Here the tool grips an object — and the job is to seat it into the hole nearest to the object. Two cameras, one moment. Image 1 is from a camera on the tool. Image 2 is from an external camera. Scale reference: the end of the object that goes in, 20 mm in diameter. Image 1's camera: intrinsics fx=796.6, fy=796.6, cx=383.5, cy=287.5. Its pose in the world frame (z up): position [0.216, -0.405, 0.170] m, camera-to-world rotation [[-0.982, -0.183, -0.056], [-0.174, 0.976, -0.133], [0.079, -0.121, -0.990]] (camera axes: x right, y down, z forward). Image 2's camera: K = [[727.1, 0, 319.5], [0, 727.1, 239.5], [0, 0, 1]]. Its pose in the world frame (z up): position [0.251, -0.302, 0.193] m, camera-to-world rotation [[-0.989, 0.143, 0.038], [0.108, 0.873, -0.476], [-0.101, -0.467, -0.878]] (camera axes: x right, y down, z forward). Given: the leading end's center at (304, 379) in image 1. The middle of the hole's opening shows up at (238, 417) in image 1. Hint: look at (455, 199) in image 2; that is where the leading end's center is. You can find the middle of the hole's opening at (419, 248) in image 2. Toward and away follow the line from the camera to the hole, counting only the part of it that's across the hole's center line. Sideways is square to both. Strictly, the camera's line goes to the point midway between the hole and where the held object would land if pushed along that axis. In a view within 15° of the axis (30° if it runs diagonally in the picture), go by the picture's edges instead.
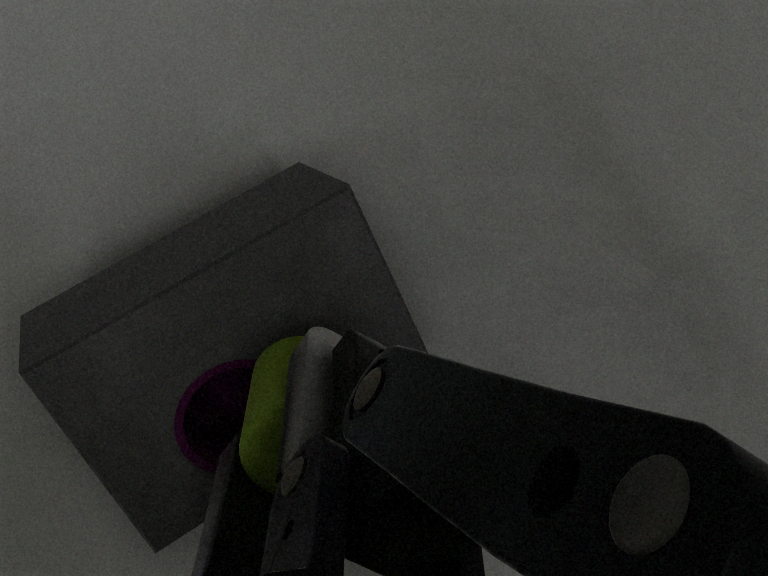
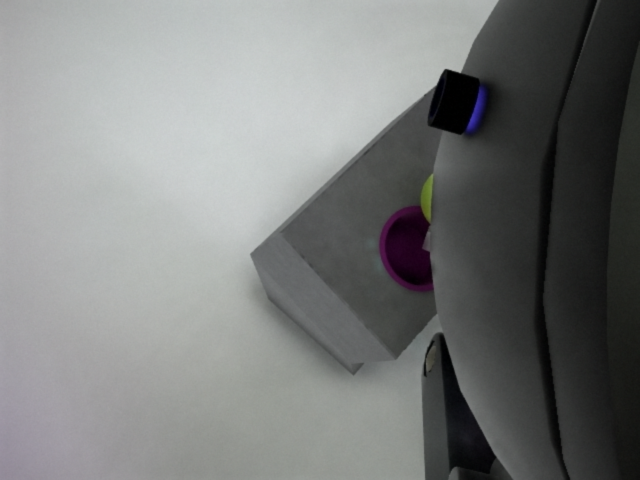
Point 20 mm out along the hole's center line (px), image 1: (264, 464)
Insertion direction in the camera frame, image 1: [-0.39, -0.27, 0.88]
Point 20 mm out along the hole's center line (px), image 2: (454, 234)
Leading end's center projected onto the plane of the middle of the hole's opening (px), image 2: (441, 206)
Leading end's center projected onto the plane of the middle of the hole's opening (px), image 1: (292, 364)
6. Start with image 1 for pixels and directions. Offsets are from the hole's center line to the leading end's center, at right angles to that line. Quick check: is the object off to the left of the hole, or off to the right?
It's off to the right.
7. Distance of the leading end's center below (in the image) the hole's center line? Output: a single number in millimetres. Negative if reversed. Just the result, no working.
-9.6
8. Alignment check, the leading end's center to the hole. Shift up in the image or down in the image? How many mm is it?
Down, 9.6 mm
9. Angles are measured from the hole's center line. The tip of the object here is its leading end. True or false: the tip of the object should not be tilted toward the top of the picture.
True
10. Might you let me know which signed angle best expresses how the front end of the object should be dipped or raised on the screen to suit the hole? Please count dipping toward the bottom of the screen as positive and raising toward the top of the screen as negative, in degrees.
+9°
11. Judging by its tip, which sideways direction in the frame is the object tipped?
Right
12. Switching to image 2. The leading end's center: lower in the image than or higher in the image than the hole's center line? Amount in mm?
Higher, 8.6 mm
